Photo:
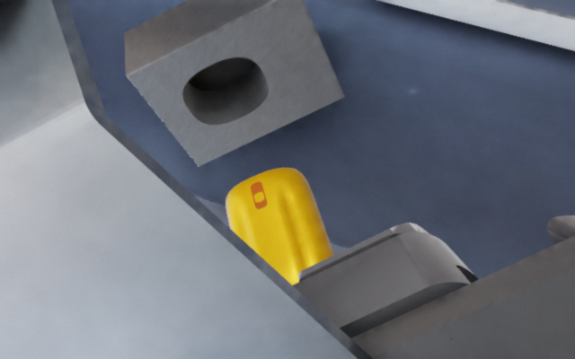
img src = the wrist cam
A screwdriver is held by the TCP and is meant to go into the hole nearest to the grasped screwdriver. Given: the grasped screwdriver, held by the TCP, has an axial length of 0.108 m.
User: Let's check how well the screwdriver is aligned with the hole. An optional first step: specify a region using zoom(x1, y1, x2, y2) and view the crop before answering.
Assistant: zoom(80, 0, 410, 330)
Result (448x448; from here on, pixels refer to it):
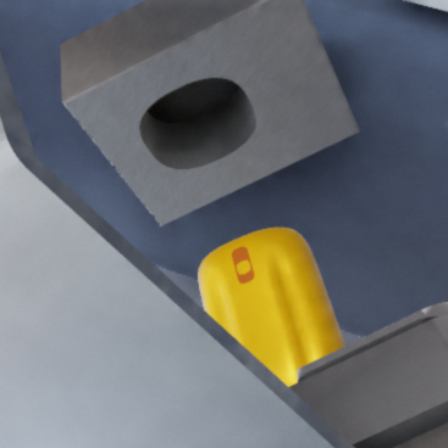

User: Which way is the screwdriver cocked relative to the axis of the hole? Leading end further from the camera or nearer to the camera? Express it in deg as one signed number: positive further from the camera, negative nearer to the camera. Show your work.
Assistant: If it were straight, the screwdriver would be seen about 46° from end-on
It's seen about 59° from end-on
Its tail end leans 59 - 46 = 13° further from the camera, so its leading end points nearer to the camera
So: -13

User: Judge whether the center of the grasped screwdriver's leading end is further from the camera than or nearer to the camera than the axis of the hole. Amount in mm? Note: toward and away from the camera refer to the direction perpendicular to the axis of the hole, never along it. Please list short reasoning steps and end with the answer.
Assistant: Leading end at [252, 253], hole at [199, 125]
Gap along the axis ≈ 31.3 mm
Pushed straight in, it lands at [229, 171]
Its miss has a component of 52.2 px further from the camera
Scale that way ≈ 3.11 px/mm
Offset = 52.2 / 3.11 = 16.8 mm
So: Further, 16.8 mm

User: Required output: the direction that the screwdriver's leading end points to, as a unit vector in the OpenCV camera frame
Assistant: [-0.26, -0.81, 0.52]

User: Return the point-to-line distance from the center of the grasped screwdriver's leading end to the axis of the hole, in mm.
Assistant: 17.4 mm
